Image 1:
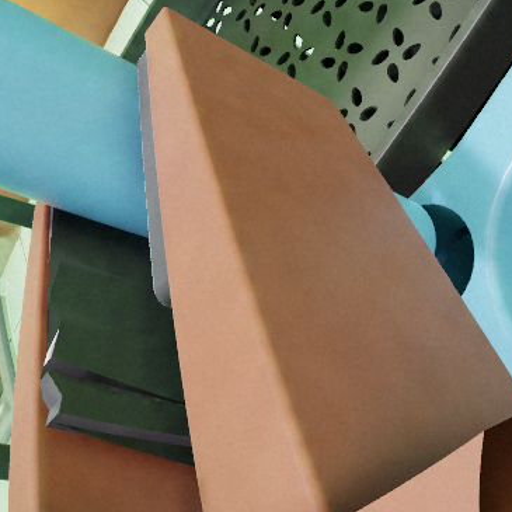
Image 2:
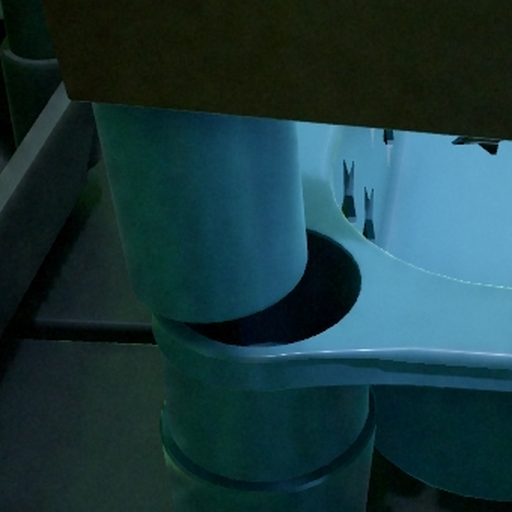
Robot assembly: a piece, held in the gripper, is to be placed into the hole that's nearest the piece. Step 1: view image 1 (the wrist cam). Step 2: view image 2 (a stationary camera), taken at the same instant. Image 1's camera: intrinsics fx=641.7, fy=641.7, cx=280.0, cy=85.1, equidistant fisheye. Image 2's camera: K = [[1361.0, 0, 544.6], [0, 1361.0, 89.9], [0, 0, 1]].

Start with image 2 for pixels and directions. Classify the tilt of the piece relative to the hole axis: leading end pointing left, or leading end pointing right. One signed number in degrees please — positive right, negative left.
4

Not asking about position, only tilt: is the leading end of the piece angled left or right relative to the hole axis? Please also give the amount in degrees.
right, 4°

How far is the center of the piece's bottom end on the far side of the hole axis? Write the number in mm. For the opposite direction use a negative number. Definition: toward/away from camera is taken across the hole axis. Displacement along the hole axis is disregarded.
-0.6

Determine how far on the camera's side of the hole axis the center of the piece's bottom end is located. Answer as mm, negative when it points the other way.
0.6

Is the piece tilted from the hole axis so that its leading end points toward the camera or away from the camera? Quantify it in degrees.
toward, 3°

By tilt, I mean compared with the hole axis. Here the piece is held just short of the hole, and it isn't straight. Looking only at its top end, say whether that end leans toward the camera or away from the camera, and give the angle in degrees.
Away from the camera, 3°
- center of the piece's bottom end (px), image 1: (397, 251)
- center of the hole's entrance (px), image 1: (422, 261)
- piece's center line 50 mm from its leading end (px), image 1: (136, 152)
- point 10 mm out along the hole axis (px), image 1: (386, 252)
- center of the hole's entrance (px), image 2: (265, 280)
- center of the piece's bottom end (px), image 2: (221, 274)
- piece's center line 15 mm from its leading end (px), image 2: (202, 149)
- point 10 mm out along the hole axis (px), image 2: (263, 203)
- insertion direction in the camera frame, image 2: [-0.08, 0.85, 0.52]
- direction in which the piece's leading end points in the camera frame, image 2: [0.00, 0.87, 0.50]
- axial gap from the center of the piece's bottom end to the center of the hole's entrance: 1.8 mm
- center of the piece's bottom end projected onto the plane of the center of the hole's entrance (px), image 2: (222, 287)
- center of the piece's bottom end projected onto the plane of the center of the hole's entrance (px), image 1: (403, 253)

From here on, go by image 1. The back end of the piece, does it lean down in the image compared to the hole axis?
no

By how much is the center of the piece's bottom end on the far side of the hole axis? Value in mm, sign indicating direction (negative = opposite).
4.4

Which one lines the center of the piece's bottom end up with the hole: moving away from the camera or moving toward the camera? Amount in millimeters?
toward, 4.4 mm

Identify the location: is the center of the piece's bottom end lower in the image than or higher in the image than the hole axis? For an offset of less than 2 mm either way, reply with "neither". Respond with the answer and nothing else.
neither
